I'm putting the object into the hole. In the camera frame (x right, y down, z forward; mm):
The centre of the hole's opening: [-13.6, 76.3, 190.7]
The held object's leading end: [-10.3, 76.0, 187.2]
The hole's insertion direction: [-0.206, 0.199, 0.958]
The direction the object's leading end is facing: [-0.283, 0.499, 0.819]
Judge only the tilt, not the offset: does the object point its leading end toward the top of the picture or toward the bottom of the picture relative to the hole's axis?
down
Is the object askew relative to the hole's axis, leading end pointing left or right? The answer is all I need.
left
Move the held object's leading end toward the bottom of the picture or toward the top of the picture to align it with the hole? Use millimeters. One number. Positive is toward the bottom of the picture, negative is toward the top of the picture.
-0.4
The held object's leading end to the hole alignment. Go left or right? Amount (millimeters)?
left, 2.5 mm
